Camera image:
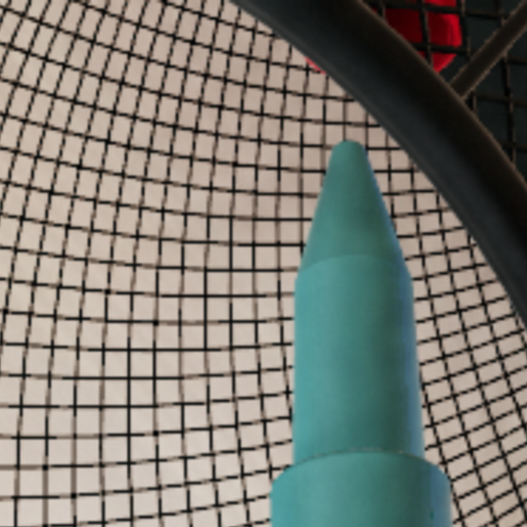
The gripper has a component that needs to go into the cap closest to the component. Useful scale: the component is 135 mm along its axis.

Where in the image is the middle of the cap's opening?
(378, 38)

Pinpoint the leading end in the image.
(348, 146)

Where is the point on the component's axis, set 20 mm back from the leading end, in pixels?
(354, 334)

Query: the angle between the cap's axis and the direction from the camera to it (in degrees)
52.4°

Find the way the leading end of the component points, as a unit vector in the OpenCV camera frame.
[-0.02, -0.95, 0.32]

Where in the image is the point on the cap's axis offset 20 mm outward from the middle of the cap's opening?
(370, 217)

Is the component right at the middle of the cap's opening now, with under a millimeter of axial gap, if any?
No

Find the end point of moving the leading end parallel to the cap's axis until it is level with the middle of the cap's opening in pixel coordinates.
(353, 37)

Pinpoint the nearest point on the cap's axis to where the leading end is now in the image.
(373, 147)

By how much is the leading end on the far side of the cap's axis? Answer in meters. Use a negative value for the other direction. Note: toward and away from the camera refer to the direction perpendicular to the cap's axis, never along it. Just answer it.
0.0000

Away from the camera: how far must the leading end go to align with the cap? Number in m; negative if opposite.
0.0000

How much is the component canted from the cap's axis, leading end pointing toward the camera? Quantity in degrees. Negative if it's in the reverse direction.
0.5

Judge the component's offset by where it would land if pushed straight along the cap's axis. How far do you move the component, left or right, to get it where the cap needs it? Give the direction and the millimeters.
2.4 mm right

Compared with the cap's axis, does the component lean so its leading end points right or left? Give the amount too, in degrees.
Left, 3.9°

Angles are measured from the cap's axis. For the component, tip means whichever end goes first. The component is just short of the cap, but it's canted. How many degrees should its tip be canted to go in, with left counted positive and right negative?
-3.9°
